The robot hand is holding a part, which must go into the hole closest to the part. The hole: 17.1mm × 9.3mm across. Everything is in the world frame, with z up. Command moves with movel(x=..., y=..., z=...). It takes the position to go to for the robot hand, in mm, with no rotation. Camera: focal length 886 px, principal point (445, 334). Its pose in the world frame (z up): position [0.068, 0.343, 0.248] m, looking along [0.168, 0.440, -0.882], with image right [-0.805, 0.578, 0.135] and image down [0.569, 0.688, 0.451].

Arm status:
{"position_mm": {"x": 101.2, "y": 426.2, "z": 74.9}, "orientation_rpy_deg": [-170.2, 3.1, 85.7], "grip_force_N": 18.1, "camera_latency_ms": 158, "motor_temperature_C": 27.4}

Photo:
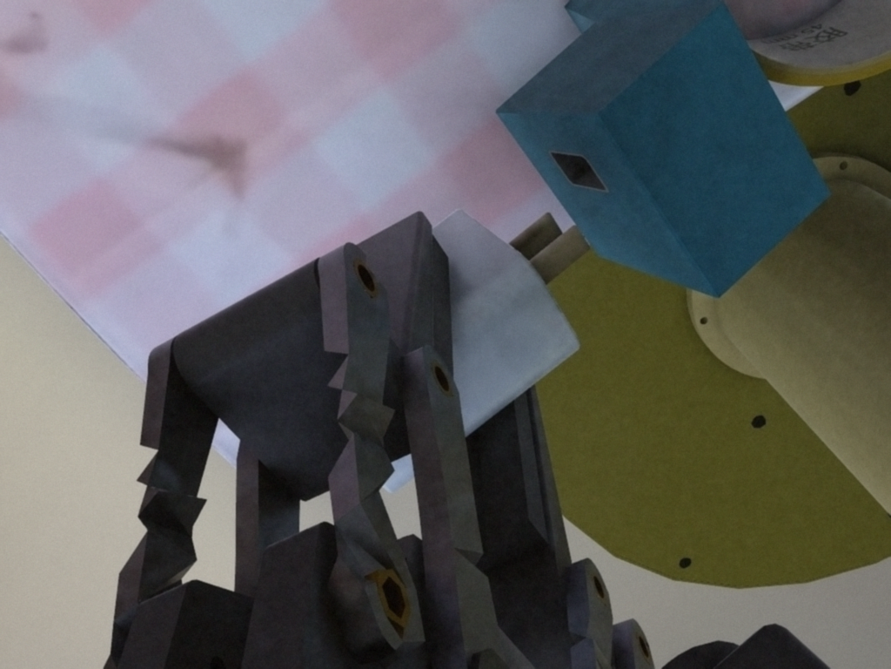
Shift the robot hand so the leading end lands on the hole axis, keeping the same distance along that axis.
movel(x=102.2, y=418.6, z=71.4)
